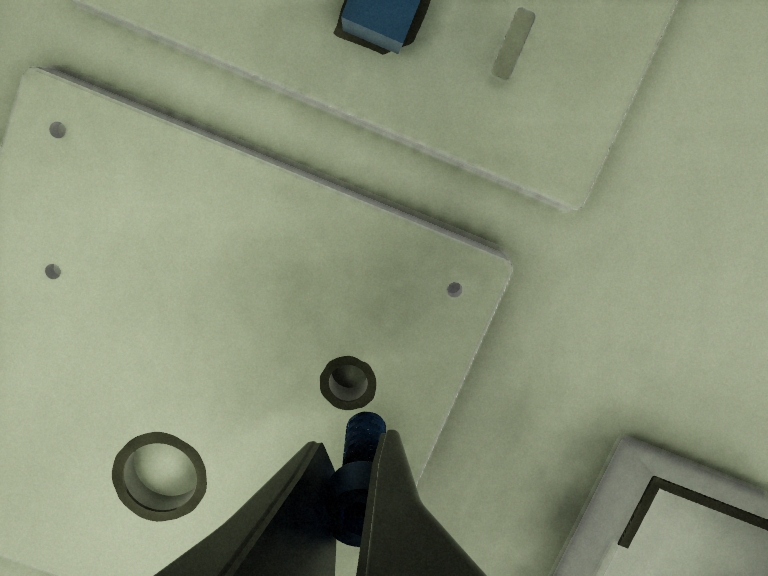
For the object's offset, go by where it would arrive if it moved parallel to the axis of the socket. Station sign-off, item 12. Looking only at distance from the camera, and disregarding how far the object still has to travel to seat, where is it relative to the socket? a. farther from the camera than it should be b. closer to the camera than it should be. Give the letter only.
a
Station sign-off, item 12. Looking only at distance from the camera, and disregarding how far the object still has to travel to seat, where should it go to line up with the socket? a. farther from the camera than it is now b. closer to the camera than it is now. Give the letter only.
b
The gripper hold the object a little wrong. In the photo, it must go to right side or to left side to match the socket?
Left side
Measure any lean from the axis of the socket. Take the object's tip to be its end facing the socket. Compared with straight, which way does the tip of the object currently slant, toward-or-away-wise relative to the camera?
Toward the camera
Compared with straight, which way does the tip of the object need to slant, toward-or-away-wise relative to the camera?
Away from the camera
